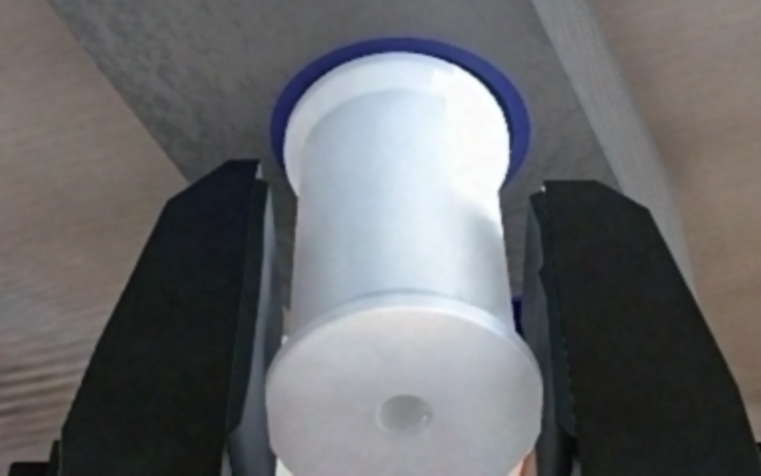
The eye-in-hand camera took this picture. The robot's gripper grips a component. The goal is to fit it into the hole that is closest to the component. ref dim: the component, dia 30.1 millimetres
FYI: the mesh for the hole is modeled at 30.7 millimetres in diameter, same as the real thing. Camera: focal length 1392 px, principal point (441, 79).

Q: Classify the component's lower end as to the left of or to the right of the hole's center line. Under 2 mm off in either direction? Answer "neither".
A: neither

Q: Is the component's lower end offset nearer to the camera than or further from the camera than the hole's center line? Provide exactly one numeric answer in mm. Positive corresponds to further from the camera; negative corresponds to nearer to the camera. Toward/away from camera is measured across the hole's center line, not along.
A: -0.5

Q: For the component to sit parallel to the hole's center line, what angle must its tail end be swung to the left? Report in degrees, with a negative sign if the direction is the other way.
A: 1

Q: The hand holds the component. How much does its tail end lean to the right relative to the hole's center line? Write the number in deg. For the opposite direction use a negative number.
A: 1

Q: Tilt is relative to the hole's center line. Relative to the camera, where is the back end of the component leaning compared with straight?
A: Toward the camera

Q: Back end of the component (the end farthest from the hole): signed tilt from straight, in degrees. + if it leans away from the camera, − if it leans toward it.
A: -9°

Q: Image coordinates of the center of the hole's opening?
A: (400, 137)

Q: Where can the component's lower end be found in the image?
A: (396, 146)

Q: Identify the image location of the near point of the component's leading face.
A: (396, 50)

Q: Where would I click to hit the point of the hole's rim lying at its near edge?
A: (400, 51)

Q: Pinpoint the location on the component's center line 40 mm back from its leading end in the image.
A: (402, 355)

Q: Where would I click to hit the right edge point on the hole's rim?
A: (513, 137)

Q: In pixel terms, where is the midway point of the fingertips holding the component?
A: (402, 237)

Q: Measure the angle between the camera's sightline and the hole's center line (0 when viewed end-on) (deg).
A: 44°

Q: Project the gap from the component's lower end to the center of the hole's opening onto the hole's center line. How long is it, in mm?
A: 2.4 mm

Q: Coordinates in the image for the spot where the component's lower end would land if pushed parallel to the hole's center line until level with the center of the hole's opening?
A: (397, 134)

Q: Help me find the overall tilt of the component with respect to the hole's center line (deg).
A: 9°
